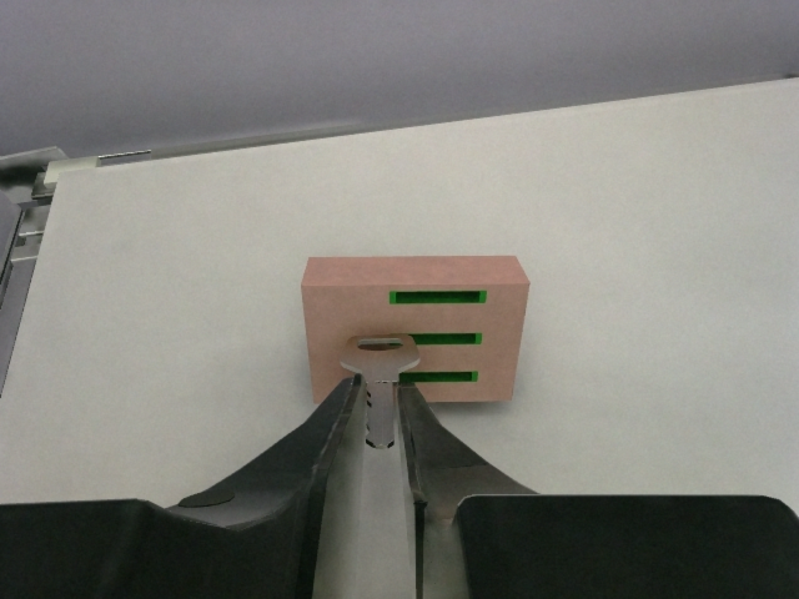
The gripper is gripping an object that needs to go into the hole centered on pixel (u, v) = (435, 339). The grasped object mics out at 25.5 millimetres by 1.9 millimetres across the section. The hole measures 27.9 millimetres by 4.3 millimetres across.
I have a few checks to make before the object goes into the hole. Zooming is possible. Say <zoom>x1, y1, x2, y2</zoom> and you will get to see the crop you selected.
<zoom>230, 170, 570, 510</zoom>
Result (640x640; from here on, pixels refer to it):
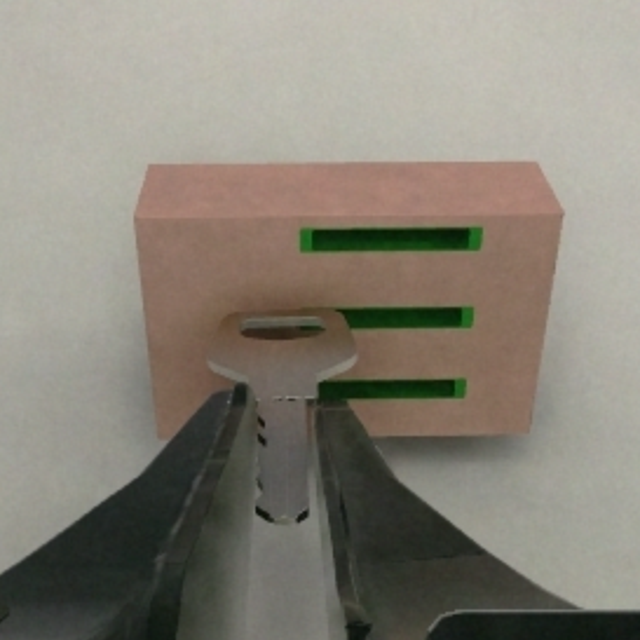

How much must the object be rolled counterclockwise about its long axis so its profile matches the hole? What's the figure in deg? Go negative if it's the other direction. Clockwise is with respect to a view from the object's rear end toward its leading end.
-1

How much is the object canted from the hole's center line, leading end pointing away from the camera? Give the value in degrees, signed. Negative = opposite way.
1

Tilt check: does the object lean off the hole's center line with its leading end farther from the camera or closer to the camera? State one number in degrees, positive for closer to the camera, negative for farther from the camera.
-1
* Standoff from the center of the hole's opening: 3 mm
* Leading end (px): [282, 313]
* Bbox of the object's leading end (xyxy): [225, 307, 340, 320]
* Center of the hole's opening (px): [386, 318]

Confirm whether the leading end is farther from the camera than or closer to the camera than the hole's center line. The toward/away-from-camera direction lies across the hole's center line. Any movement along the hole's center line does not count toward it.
Closer

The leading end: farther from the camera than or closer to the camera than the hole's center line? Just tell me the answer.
Closer
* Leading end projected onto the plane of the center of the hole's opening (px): [283, 304]
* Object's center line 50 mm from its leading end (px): [280, 520]

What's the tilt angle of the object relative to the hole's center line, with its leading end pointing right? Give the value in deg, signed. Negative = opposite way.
0
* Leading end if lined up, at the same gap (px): [388, 327]
